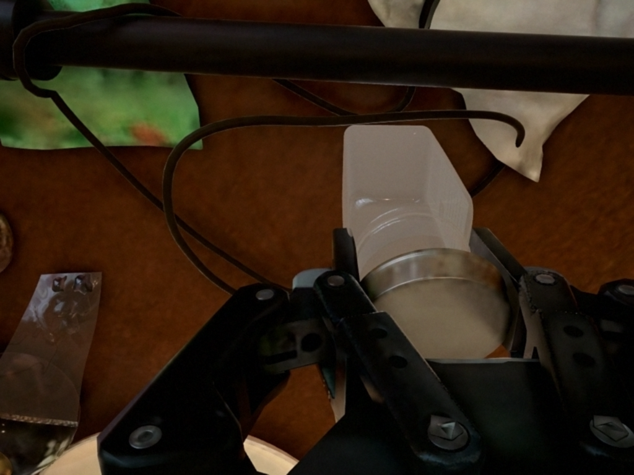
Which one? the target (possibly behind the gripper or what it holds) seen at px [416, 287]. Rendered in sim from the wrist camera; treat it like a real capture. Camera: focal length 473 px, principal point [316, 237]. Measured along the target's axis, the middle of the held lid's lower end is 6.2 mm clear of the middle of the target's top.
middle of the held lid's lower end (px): [426, 302]
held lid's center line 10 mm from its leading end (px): [432, 329]
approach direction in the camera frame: [0.01, -0.49, 0.87]
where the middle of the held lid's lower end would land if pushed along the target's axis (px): [423, 290]
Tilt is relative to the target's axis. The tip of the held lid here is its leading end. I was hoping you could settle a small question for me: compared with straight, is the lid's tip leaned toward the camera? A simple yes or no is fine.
Yes
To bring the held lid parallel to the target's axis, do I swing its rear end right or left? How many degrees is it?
right, 4°
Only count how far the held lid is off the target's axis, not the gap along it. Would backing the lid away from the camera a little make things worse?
Yes
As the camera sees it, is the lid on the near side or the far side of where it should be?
the far side
